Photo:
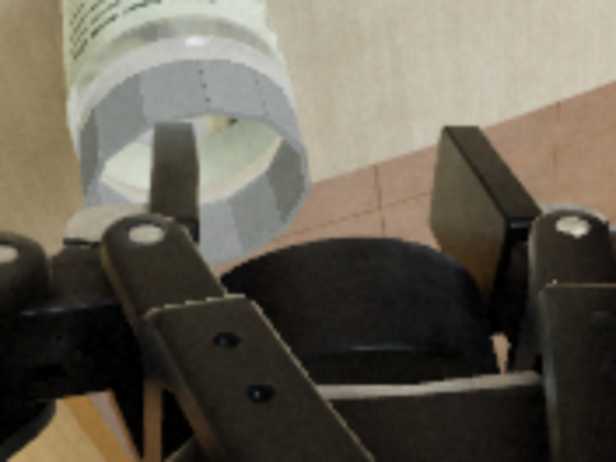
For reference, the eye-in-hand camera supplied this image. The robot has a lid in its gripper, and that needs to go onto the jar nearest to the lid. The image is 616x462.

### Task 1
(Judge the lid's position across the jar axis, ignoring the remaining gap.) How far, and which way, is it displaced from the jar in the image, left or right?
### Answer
15.3 mm right
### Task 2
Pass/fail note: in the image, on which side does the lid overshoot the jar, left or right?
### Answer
Right
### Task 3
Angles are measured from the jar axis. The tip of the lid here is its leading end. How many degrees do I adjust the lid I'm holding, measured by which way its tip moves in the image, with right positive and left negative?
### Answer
-8°
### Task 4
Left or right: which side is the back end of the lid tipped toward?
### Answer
Left
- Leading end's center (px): [332, 330]
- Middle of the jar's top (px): [200, 195]
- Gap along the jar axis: 36.4 mm
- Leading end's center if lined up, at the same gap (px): [238, 354]
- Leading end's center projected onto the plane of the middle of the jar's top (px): [281, 176]
